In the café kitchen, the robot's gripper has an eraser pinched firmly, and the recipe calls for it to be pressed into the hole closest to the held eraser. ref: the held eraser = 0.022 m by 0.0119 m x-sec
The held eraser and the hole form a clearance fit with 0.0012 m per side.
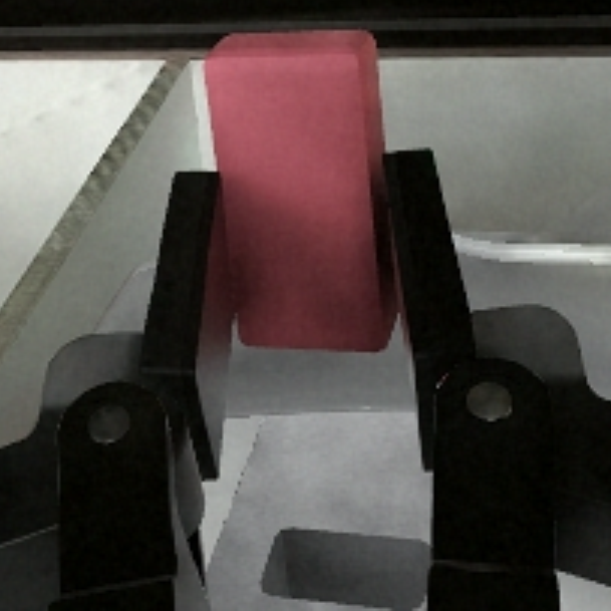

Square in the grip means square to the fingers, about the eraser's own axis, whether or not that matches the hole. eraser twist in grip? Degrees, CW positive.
+12°

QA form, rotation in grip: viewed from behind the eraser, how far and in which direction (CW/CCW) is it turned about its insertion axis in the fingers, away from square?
12° CW

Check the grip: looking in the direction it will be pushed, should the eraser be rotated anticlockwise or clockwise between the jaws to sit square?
It should be rotated anticlockwise between the jaws.

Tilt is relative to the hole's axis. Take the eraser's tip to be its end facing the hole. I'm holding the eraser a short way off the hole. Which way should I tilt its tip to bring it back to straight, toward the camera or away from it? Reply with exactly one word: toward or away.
away

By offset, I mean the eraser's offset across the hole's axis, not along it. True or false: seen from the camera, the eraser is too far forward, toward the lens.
False

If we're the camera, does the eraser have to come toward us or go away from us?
toward us
